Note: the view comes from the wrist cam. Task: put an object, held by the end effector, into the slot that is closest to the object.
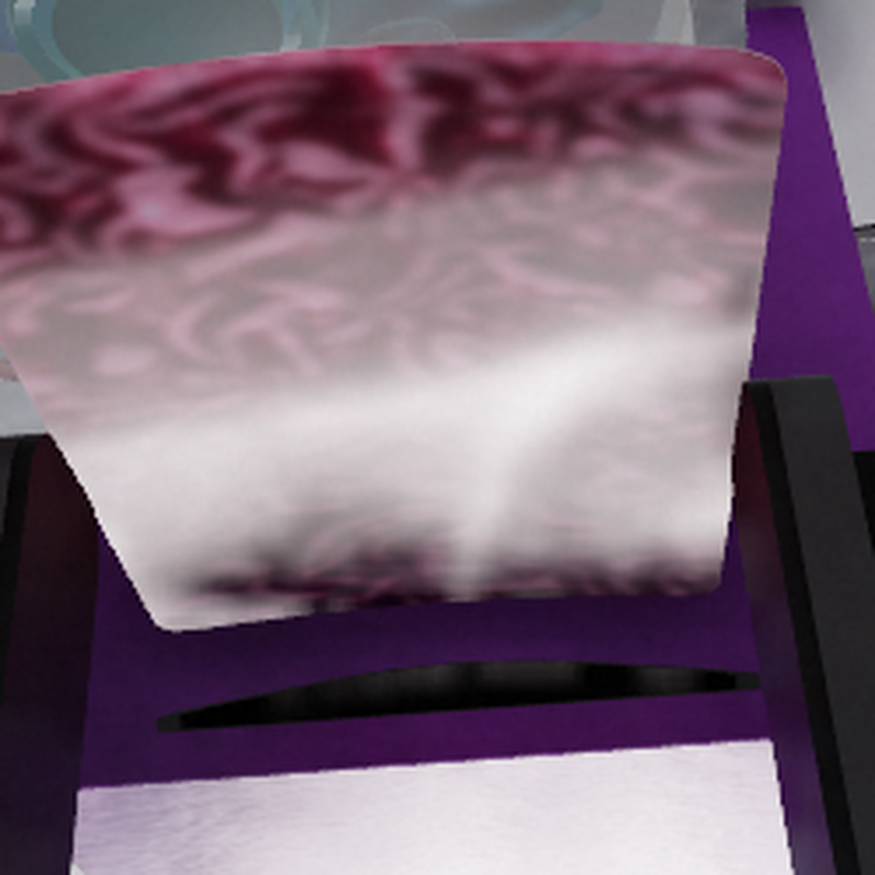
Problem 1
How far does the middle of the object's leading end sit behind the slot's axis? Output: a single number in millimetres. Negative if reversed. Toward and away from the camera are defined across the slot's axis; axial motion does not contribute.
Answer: +4.1
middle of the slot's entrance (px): [456, 686]
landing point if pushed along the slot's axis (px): [448, 648]
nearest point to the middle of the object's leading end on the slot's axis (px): [446, 647]
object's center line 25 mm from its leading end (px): [417, 500]
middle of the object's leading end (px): [438, 607]
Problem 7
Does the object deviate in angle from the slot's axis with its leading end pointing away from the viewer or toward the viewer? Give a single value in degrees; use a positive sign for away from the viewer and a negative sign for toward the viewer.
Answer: -1
